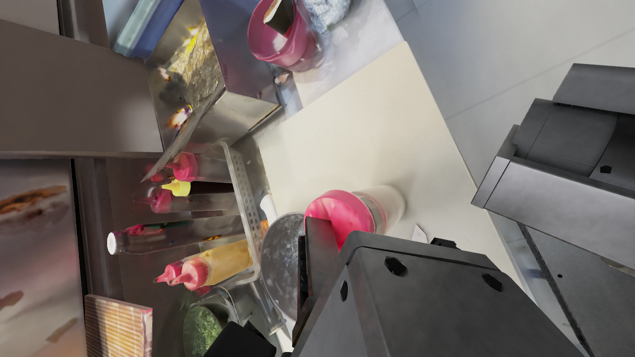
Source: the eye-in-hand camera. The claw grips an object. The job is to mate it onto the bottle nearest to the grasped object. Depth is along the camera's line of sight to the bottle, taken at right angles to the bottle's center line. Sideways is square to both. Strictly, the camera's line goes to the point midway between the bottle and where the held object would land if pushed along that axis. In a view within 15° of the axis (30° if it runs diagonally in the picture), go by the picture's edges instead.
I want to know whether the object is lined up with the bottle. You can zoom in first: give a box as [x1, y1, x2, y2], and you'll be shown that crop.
[290, 160, 420, 290]
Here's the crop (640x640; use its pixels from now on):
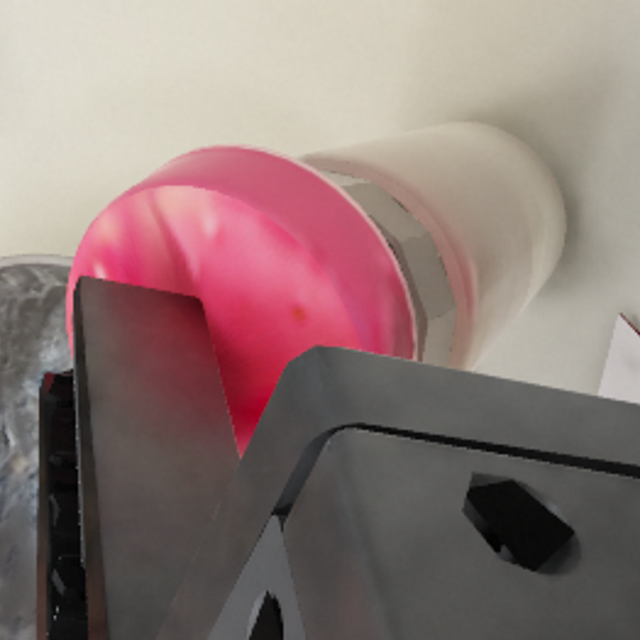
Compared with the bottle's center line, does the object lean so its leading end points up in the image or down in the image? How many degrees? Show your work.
Leading end at (253, 310)
50 mm back along its center line: (78, 434)
If it were straight, that would be at (96, 364)
The difference has a component of 60.5 px down in the image
At about 7.27 px/mm, that's 60.5 / 7.27 = 8.3 mm
Its rear end leans asin(8.3 / 50) = 10° that way, so its leading end points up in the image
Final answer: up, 10°
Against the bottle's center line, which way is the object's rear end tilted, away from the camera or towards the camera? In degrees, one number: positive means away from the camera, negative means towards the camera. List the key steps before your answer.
If it were straight, the object would be seen about 28° from end-on
It's seen about 38° from end-on
Its rear end leans 38 - 28 = 10° away from the camera, so its leading end points towards the camera
Final answer: +10
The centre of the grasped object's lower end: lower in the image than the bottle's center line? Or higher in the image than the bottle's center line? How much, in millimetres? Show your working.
Leading end at (253, 310), bottle at (281, 321)
Gap along the axis ≈ 9.3 mm
Pushed straight on, it lands at (276, 303)
Its miss has a component of 18.9 px up in the image
Scale that way ≈ 5.57 px/mm
Offset = 18.9 / 5.57 = 3.4 mm
Final answer: higher, 3.4 mm
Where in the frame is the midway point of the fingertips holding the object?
(119, 349)
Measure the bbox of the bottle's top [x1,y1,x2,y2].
[155, 173, 424, 470]
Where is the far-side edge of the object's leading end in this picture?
(133, 350)
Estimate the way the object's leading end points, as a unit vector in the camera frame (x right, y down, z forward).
[0.58, -0.20, 0.79]
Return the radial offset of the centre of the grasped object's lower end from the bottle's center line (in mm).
3.4 mm
